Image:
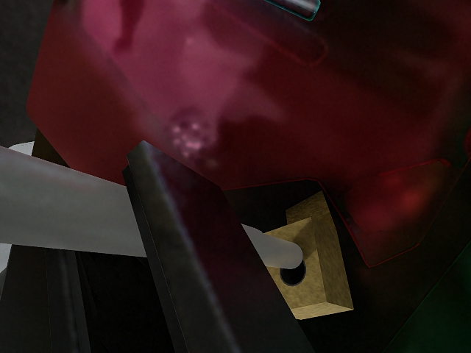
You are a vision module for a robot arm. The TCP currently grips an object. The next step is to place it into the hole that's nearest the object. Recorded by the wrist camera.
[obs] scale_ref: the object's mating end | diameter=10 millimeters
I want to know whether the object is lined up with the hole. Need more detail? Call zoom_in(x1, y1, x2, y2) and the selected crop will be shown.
zoom_in(230, 200, 340, 310)
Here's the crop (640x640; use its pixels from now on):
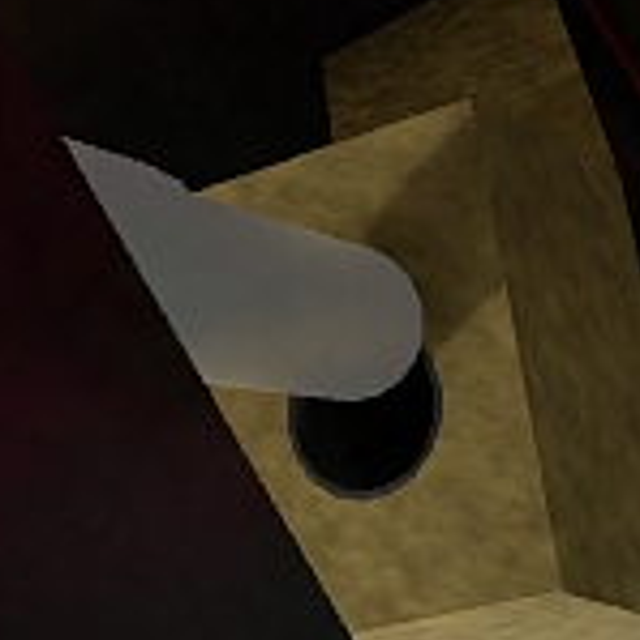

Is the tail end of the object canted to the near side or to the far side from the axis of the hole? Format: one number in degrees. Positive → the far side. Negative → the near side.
-15

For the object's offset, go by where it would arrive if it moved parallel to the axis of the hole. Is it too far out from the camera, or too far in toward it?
Too far out from the camera, 2 mm.

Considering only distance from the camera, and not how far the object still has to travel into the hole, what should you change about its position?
Move it closer to the camera

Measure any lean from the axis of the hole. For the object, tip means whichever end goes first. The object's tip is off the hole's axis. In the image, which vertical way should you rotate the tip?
Down

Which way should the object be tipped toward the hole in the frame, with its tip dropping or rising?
dropping
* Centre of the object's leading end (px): (354, 323)
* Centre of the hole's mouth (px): (362, 408)
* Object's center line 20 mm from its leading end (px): (241, 300)
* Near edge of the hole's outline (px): (430, 435)
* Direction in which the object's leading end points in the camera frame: [0.45, 0.25, 0.86]
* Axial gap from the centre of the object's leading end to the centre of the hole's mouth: 1 mm
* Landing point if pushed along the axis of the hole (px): (363, 327)
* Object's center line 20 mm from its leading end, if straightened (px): (175, 252)
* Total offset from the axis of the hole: 5 mm
